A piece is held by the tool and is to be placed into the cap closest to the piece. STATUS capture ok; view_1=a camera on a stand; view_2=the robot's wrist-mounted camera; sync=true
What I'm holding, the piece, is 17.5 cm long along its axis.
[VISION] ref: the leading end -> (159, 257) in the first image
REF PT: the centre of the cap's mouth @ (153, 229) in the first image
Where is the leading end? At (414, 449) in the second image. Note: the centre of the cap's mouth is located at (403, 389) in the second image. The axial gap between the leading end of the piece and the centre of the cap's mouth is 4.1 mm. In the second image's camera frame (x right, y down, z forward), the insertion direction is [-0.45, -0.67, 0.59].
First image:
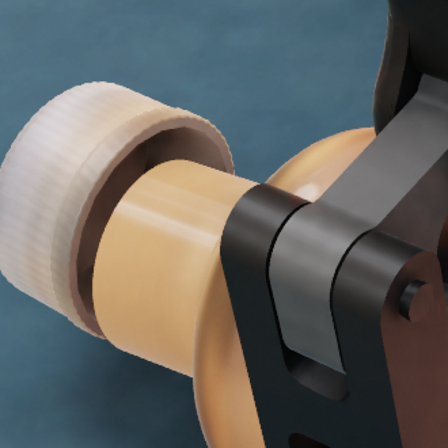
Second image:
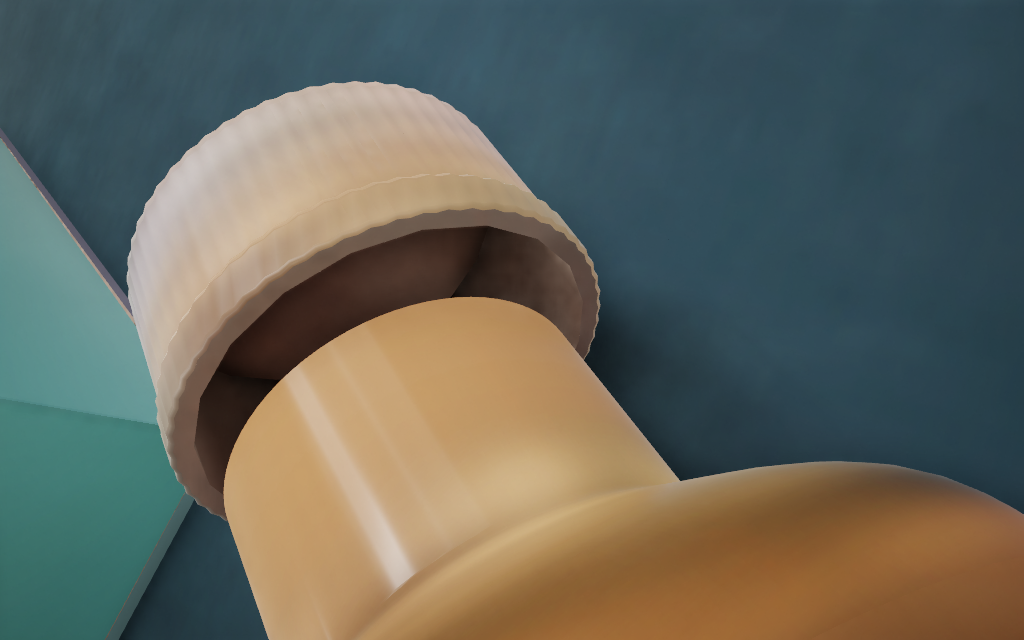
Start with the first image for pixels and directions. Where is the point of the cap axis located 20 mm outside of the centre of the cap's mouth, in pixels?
(240, 273)
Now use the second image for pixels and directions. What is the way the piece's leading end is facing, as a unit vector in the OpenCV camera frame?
[-0.45, -0.60, 0.66]
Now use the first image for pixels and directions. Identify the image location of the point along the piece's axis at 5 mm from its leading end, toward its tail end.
(182, 265)
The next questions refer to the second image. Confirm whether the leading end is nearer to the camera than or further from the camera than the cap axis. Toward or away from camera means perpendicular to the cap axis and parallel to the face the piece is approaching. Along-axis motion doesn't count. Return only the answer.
Further
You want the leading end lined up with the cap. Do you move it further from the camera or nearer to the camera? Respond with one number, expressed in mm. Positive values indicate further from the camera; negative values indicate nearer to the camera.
-3.3
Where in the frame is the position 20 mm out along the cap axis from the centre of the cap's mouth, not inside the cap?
(502, 571)
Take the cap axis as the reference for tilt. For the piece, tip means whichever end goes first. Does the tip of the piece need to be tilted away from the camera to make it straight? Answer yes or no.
no
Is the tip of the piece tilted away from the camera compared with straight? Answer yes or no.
yes
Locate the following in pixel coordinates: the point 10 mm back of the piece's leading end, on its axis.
(460, 532)
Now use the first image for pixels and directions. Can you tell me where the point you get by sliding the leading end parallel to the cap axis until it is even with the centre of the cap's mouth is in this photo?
(142, 248)
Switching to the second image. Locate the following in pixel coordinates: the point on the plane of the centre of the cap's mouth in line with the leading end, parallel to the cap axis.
(396, 416)
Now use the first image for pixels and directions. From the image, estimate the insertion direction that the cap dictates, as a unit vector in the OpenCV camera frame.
[-0.68, -0.40, 0.62]
